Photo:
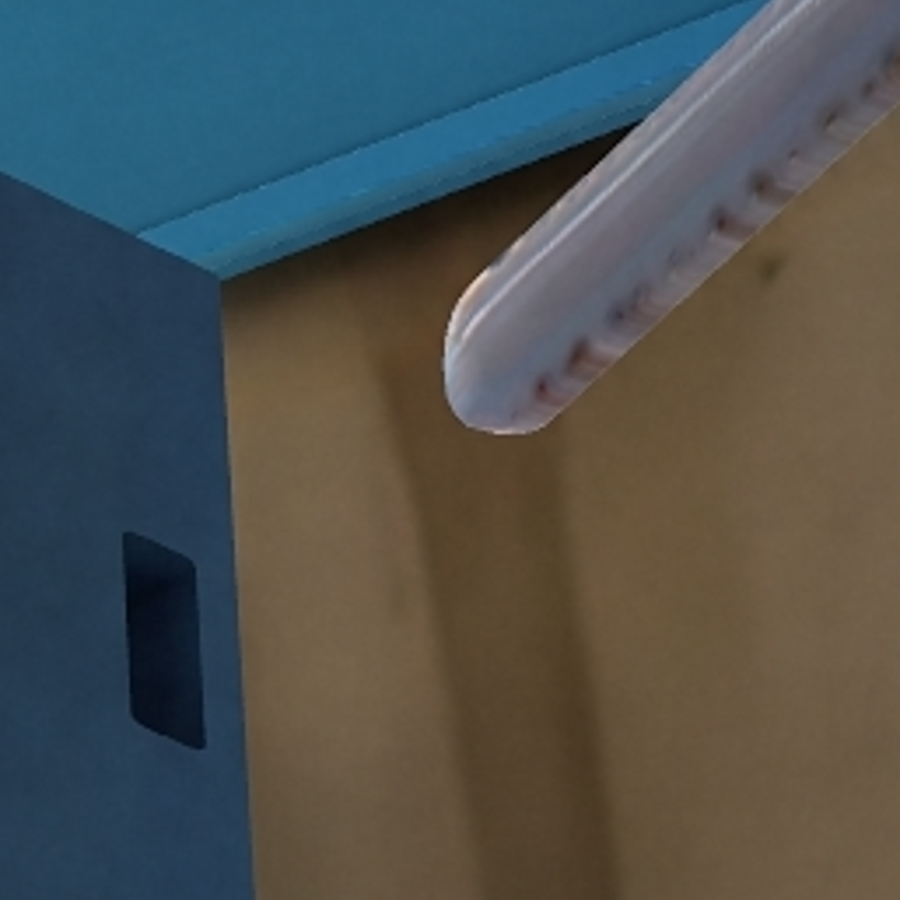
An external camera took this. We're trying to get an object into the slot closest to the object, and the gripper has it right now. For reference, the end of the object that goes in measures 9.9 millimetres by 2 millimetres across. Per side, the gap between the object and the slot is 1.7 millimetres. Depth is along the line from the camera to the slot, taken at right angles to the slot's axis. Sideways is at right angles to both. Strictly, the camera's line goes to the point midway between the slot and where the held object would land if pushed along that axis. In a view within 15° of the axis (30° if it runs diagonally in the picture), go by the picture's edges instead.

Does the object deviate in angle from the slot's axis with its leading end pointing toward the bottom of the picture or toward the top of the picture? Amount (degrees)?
6 deg down
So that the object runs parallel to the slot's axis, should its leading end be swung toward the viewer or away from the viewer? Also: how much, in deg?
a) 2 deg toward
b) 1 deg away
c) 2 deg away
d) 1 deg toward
a
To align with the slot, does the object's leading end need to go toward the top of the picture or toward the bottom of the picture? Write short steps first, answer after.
Leading end at [457, 394], slot at [163, 640]
Gap along the axis ≈ 26.1 mm
Pushed straight in, it lands at [147, 617]
Its miss has a component of 27.6 px toward the top of the picture
Scale that way ≈ 17.83 px/mm
Offset = 27.6 / 17.83 = 1.5 mm
So: down
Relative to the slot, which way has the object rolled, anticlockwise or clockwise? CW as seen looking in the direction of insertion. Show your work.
Across its leading end, its midline runs from [444, 344] to [469, 446]
Matched to the slot, that would run from [451, 346] to [462, 443]
So it's rolled about 8° anticlockwise
So: anticlockwise
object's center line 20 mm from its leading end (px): [681, 186]
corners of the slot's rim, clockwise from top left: [121, 526], [195, 560], [206, 754], [131, 721]
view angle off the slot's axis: 52 deg
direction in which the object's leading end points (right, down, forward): [-0.54, 0.52, 0.66]
